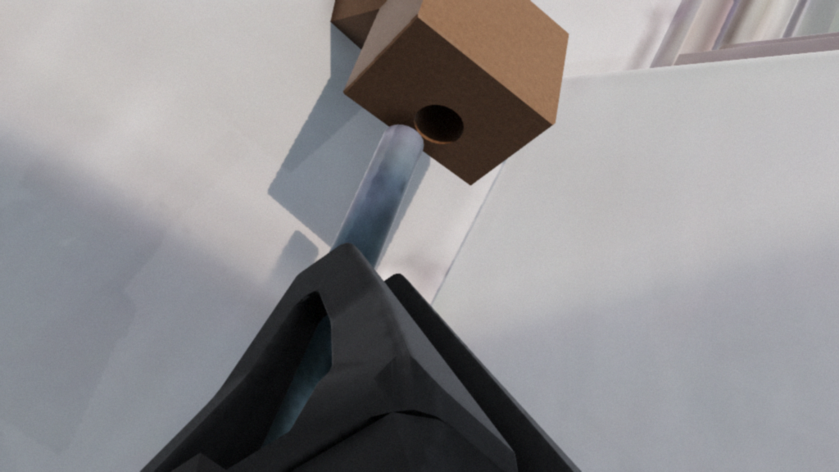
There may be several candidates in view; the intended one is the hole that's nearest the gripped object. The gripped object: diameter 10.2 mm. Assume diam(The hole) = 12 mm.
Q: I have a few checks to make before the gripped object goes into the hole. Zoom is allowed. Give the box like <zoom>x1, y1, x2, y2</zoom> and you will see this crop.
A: <zoom>310, 50, 510, 250</zoom>
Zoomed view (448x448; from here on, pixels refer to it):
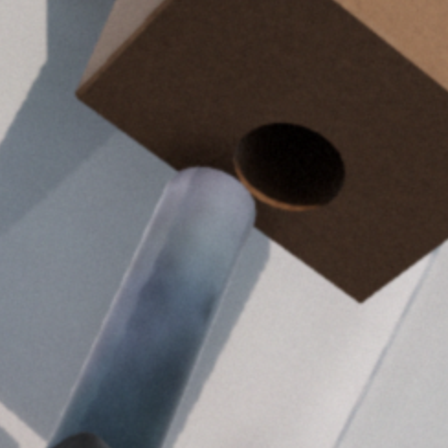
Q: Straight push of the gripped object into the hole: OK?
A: Not yet. Tilt the gripped object's back end 3.5° right and 2.4° to the near side, pivoting on its leading end. Shift the gripped object 6.8 mm right and 5.4 mm to the near side. Then slide it straight in.
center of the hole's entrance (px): [289, 167]
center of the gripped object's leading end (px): [212, 198]
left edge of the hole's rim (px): [235, 150]
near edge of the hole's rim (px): [303, 126]
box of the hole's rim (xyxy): [233, 122, 345, 210]
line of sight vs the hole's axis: 41.9°
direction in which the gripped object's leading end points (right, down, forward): [0.28, -0.74, 0.61]
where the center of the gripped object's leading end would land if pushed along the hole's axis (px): [217, 183]
